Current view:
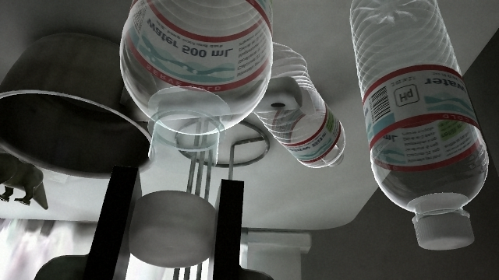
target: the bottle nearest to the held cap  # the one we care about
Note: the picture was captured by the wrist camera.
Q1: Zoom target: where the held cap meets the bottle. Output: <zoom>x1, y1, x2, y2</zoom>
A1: <zoom>90, 80, 290, 280</zoom>
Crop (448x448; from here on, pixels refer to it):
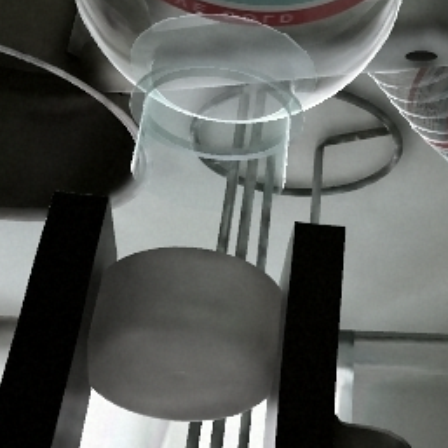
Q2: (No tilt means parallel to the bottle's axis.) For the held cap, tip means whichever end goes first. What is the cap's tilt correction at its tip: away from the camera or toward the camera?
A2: The tip needs 15° toward the camera.
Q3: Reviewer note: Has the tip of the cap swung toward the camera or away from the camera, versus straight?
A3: The tip has swung 15° away from the camera.
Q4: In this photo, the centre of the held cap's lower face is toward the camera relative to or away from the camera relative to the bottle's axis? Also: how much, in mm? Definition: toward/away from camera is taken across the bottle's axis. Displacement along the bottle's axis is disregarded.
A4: 0.0 mm
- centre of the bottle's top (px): (217, 119)
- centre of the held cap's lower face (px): (191, 306)
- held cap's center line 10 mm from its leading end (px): (181, 369)
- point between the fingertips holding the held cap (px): (201, 234)
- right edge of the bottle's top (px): (303, 131)
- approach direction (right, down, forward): [0.03, -0.85, 0.53]
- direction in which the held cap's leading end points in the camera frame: [-0.01, -0.69, 0.72]
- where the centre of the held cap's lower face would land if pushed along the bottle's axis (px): (218, 119)
